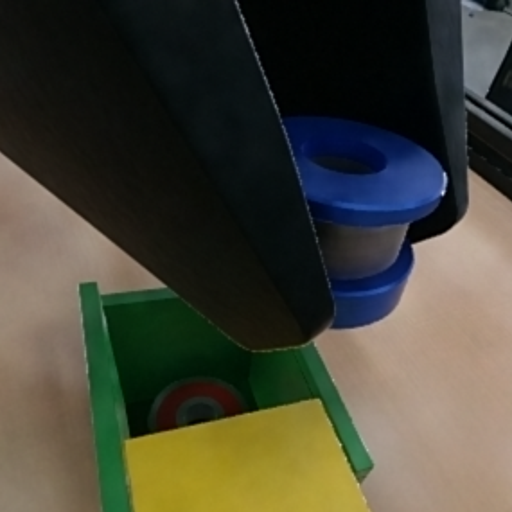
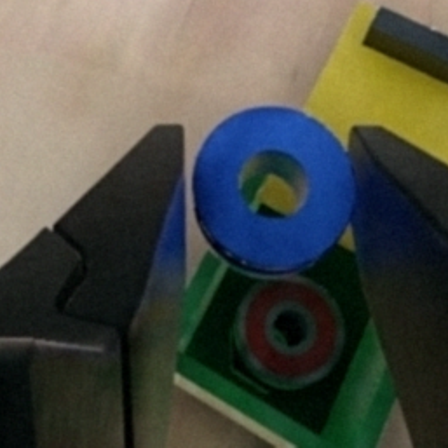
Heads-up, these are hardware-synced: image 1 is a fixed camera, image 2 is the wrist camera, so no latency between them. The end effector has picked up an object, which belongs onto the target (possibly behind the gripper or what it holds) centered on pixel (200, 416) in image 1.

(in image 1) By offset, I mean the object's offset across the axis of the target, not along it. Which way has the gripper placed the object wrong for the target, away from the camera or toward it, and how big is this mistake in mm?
Toward the camera, 1.2 mm.
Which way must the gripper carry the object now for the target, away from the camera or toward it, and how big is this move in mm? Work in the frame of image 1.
Away from the camera, 1.2 mm.
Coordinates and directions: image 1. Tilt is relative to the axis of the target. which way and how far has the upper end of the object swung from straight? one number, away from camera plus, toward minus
+4°
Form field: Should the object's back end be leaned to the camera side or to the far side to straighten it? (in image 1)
The back end should be leaned 4° to the camera side.
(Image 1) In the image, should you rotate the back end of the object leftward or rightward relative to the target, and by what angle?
Rightward, 3°
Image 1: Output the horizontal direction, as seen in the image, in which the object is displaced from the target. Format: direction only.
right
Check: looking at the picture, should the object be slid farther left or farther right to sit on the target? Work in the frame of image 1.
Farther left
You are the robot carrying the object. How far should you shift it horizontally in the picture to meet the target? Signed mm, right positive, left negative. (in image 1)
-13.9 mm
